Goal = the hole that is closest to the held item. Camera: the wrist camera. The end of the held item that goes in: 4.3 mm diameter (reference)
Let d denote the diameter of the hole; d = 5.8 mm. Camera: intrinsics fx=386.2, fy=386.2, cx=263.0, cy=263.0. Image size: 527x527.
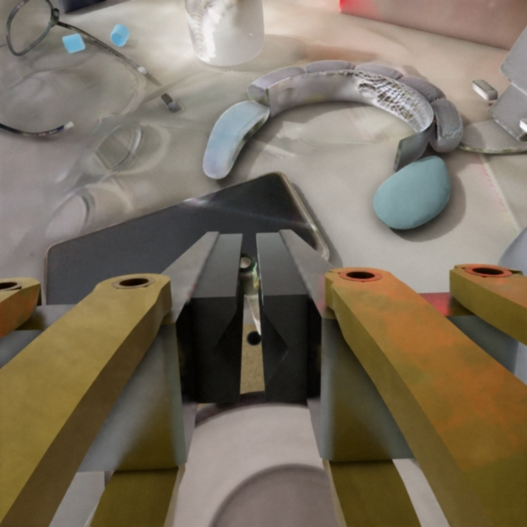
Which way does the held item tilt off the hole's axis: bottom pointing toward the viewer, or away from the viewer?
toward
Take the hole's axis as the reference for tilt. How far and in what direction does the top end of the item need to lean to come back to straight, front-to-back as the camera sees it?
2° toward the camera
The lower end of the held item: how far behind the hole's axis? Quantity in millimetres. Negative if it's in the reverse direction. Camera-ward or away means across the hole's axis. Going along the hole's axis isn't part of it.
-3
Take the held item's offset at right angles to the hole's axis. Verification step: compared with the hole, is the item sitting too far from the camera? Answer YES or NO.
NO
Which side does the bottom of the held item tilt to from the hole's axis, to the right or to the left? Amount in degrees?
1° left
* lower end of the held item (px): (262, 331)
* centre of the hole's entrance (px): (254, 338)
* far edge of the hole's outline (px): (252, 332)
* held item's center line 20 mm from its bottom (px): (256, 308)
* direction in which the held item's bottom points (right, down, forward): [0.10, 0.58, 0.81]
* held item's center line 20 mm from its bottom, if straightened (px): (256, 309)
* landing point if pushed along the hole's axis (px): (264, 340)
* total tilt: 2°
